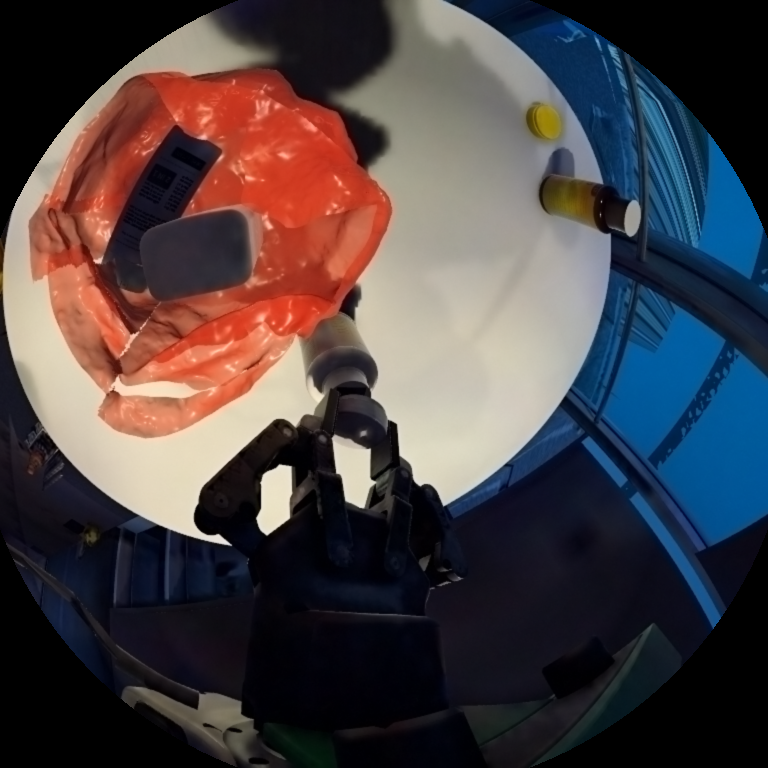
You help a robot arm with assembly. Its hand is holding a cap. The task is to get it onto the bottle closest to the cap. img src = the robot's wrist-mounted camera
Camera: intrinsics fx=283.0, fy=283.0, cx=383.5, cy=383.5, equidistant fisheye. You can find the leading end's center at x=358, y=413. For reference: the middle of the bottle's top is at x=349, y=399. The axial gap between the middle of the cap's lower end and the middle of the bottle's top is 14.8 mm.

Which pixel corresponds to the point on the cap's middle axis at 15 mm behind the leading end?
x=354, y=431
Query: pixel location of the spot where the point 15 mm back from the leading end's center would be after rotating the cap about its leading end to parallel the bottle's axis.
x=364, y=429
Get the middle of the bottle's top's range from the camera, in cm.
19.6 cm
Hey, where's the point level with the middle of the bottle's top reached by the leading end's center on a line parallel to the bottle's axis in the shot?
x=353, y=398
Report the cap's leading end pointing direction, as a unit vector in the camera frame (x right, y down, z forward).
[0.10, -0.69, 0.71]
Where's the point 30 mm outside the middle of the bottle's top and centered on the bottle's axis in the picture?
x=360, y=430
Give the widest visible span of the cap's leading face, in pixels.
55 px
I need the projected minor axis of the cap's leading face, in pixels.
34 px
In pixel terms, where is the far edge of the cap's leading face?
x=364, y=429
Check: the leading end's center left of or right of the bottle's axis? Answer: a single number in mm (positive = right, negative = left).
3
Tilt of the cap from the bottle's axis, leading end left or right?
Right
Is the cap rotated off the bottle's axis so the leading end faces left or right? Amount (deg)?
Right, 25 deg
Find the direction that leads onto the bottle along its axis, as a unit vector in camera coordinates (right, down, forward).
[-0.31, -0.61, 0.73]
